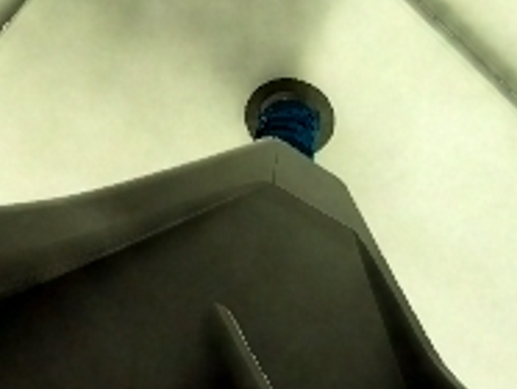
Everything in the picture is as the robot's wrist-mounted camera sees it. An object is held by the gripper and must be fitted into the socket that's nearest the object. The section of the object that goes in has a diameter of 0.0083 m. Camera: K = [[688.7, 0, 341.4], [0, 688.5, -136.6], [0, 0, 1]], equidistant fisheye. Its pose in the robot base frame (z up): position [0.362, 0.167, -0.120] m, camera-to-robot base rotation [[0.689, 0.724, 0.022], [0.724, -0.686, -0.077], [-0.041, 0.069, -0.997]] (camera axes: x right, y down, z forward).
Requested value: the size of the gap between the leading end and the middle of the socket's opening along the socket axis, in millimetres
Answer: 1 mm
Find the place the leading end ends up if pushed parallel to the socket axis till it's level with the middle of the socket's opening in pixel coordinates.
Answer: (290, 119)
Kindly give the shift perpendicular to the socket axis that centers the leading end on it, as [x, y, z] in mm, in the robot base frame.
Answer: [-0.1, 0.0, 0.0]
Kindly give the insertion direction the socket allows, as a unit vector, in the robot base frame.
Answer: [0.00, 0.00, -1.00]
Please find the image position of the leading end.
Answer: (289, 123)
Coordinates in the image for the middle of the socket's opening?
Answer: (289, 119)
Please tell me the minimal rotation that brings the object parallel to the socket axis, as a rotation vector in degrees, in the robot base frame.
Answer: [-2, -3, 0]
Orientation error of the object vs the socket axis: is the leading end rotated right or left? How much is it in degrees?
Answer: left, 1°
